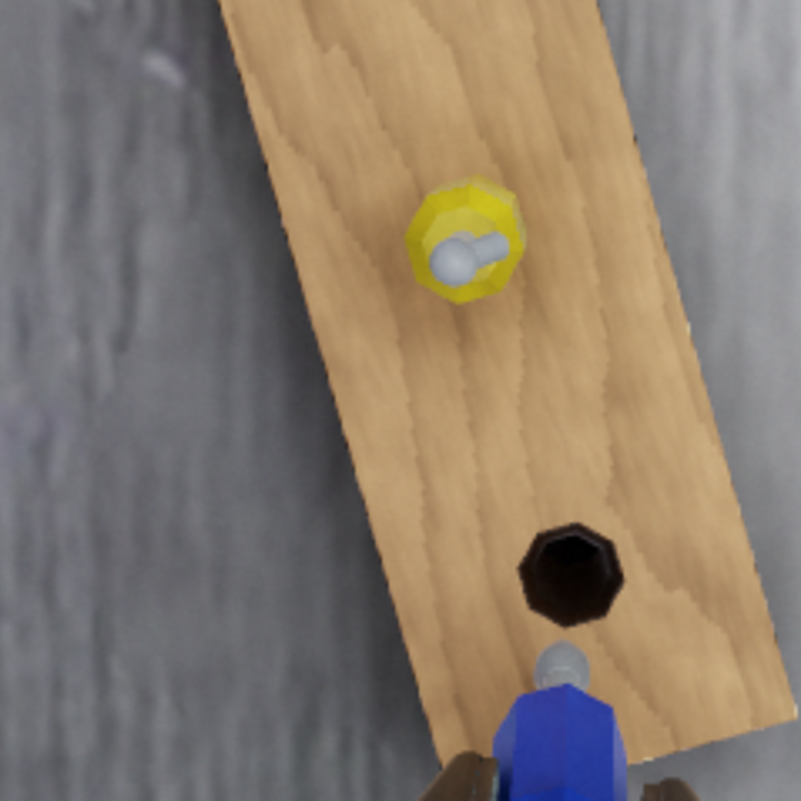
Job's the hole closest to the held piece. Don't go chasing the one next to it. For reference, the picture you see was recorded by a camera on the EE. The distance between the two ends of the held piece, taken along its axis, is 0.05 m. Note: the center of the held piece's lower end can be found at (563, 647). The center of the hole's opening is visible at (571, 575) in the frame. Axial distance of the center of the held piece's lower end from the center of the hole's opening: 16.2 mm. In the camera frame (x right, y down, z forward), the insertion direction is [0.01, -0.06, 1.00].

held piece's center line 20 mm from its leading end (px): (559, 762)
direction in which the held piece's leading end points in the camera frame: [0.03, -0.20, 0.98]
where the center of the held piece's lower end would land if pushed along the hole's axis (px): (562, 597)
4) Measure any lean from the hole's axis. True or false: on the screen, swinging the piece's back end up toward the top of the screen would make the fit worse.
False
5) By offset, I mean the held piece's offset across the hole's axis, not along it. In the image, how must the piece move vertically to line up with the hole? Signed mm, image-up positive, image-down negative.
+2.0 mm
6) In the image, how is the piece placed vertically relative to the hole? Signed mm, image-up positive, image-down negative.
-2.0 mm
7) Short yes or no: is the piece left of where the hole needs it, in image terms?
Yes
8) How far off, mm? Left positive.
0.7 mm
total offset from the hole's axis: 2.1 mm
